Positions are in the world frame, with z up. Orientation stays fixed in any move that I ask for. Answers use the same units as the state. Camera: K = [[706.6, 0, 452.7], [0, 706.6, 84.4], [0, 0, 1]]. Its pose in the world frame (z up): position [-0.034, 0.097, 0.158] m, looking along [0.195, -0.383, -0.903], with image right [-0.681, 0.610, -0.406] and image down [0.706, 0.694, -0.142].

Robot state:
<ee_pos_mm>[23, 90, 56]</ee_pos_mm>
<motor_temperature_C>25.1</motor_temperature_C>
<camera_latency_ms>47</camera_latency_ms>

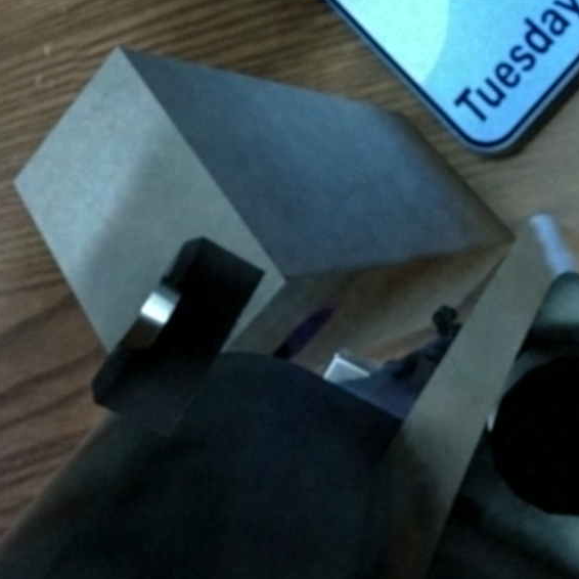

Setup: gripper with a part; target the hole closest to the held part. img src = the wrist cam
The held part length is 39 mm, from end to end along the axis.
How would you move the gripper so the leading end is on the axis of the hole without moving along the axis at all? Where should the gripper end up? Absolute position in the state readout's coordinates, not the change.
[23, 90, 56]
